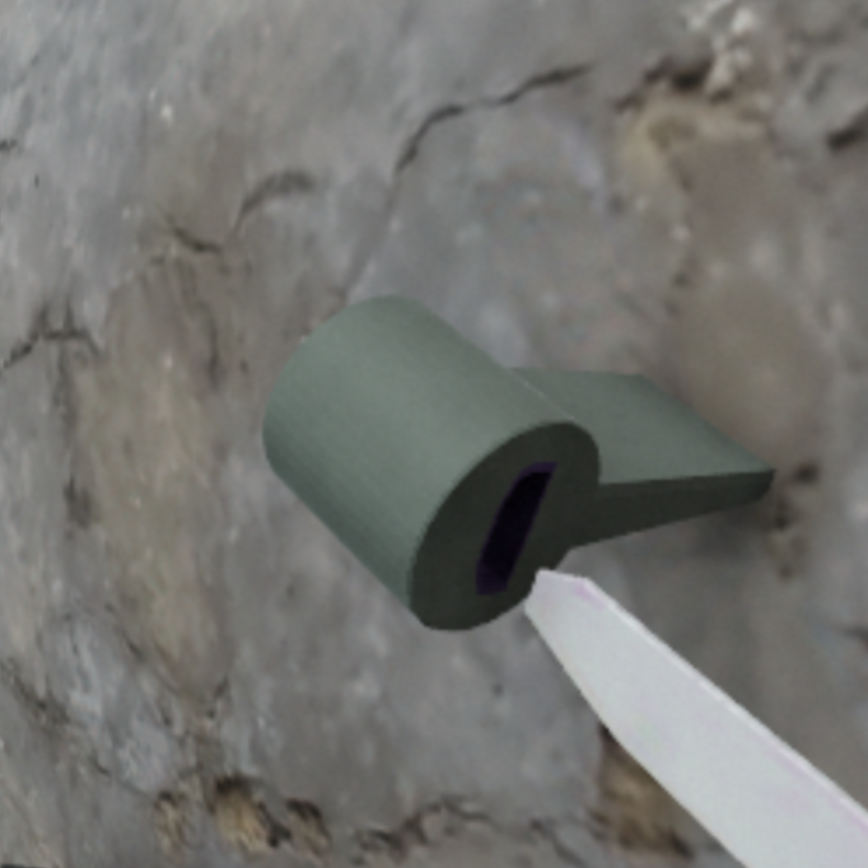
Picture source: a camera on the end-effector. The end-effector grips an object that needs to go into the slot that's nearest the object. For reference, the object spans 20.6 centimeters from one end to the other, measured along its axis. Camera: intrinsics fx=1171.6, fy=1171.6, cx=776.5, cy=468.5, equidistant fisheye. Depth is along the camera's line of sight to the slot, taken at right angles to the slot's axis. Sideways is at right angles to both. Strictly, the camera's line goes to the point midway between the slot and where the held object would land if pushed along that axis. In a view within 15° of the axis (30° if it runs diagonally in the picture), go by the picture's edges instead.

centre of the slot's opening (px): (510, 531)
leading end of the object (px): (533, 588)
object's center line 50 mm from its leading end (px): (792, 832)
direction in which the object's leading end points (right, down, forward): [-0.70, -0.53, 0.48]
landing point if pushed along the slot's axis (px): (492, 552)

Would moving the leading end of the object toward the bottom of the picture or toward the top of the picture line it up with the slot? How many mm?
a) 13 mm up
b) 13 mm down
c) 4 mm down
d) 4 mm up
d

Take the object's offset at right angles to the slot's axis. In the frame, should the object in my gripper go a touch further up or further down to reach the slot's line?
up

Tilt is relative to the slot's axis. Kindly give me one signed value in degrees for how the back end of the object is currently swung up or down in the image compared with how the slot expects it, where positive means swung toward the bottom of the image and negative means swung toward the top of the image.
+3°

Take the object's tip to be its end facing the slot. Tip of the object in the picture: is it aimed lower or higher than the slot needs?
higher

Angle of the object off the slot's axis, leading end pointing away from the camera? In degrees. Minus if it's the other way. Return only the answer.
6
